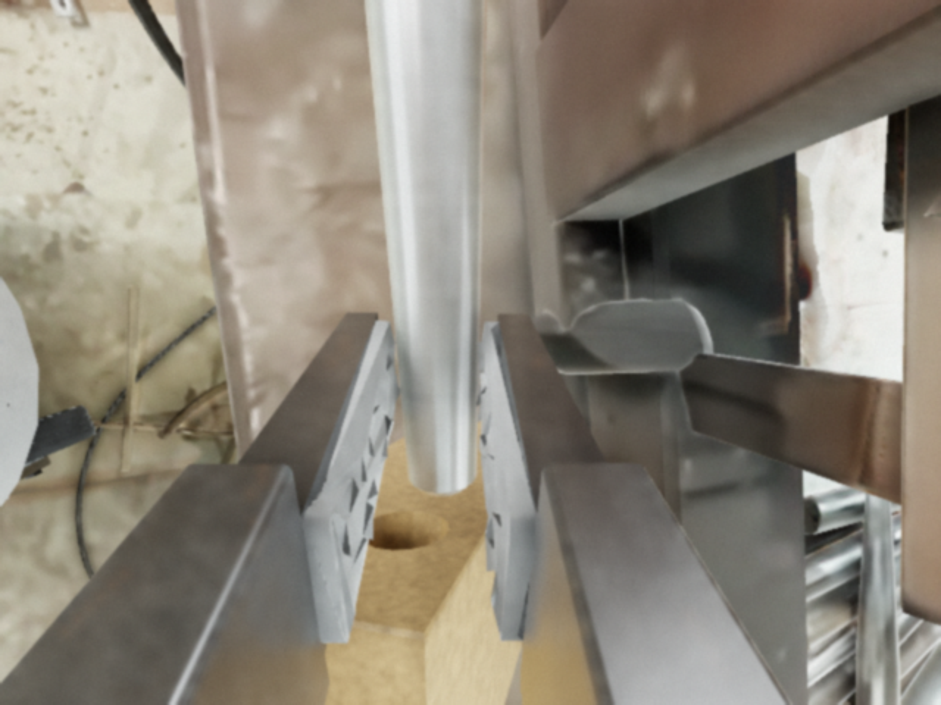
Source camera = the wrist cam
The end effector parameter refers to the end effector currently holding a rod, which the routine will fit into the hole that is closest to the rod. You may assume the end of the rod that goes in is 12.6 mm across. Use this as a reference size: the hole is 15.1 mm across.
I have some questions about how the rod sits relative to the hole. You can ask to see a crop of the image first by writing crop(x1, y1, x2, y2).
crop(250, 160, 760, 670)
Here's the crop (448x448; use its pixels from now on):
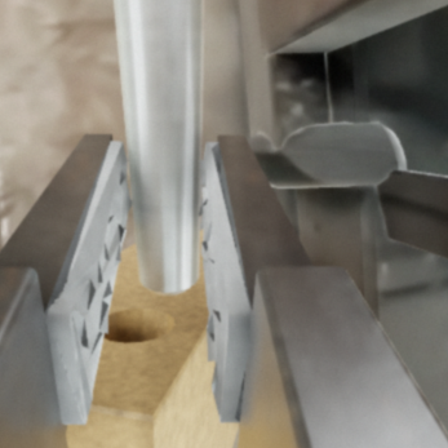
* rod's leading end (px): [169, 282]
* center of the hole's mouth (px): [135, 324]
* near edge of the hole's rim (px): [134, 342]
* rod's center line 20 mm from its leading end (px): [165, 181]
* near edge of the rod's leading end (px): [171, 300]
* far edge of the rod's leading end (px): [167, 266]
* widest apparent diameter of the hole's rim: 79 px
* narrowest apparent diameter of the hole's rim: 33 px
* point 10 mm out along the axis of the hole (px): [134, 273]
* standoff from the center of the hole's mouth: 9.1 mm
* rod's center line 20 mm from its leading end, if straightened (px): [167, 175]
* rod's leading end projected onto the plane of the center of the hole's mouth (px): [170, 329]
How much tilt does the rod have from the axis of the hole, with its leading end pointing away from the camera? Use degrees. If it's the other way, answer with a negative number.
+14.3
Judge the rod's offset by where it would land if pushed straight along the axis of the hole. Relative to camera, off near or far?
Near
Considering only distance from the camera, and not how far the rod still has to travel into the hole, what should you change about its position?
Move it farther from the camera
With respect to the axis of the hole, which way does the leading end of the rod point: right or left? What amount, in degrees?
1.3° right
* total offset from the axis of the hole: 7.4 mm
